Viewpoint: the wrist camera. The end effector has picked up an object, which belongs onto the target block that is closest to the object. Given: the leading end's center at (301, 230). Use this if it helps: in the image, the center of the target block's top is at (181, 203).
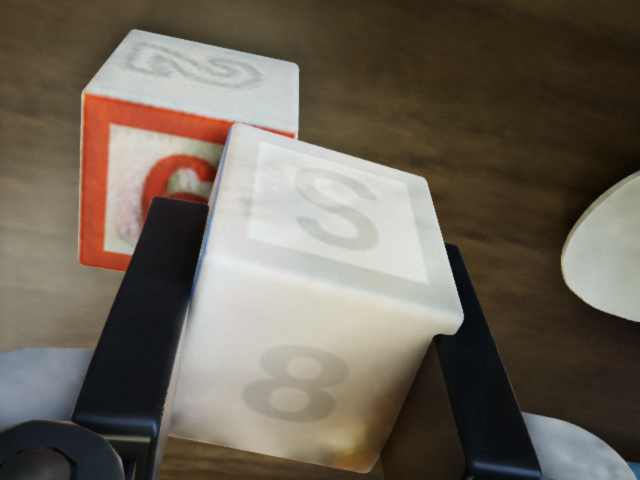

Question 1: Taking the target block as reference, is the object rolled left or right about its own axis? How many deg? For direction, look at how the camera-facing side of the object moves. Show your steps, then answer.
Across its leading end, its midline runs from (207, 204) to (389, 254)
Matched to the target block, that would run from (205, 213) to (393, 246)
So it's rolled about 6° right
Answer: Right, 6 degrees
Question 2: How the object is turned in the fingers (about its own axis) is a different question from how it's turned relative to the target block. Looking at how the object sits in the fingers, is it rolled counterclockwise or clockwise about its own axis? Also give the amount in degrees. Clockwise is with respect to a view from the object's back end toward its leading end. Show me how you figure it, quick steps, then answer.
Across its leading end, its midline runs from (207, 204) to (389, 254)
Square in the fingers, that would run from (205, 213) to (393, 246)
So it's rolled about 6° clockwise
Answer: Clockwise, 6 degrees
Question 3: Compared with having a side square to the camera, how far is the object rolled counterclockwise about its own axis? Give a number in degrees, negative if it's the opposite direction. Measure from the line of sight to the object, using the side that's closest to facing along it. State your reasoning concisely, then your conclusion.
Across its leading end, its midline runs from (207, 204) to (389, 254)
Square to the camera, that would run from (204, 230) to (396, 230)
So it's rolled about 18° clockwise
Answer: -18
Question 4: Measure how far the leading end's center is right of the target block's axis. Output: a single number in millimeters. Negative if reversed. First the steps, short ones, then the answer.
Leading end at (301, 230), target block at (181, 203)
Gap along the axis ≈ 1.5 mm
Pushed straight on, it lands at (301, 224)
Its miss has a component of 121.7 px right
Scale that way ≈ 6.75 px/mm
Offset = 121.7 / 6.75 = 18.0 mm
Answer: 18.0
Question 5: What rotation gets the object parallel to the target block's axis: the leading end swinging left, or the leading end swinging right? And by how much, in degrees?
0 degrees
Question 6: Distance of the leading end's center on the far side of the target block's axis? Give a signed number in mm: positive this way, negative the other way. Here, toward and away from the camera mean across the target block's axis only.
1.0
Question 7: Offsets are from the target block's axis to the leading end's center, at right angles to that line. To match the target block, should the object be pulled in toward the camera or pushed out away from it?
Pulled in
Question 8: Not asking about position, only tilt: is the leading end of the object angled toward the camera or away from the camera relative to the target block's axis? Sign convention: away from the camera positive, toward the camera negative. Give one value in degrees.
-1
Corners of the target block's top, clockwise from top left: (79, 88), (300, 130), (263, 297), (74, 268)
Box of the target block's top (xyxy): [74, 88, 300, 297]
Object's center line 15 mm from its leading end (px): (301, 294)
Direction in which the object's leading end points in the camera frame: [-0.02, -0.57, 0.82]
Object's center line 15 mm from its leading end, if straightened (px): (302, 292)
